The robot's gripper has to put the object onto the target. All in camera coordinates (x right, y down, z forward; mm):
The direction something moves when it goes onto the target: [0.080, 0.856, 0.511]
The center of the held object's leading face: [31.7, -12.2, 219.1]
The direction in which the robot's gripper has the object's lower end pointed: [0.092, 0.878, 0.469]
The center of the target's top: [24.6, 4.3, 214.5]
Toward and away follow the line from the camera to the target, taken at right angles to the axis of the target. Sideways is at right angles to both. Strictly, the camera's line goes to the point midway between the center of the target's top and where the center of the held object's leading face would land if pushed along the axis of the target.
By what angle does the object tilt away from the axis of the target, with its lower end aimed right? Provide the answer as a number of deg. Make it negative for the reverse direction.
1
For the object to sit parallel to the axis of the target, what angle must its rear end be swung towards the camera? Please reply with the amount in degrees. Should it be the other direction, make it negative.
3
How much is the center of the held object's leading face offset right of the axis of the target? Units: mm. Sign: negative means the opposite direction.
6.7
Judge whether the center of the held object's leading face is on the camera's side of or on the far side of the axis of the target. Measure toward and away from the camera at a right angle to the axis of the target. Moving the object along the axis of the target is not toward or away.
Far side
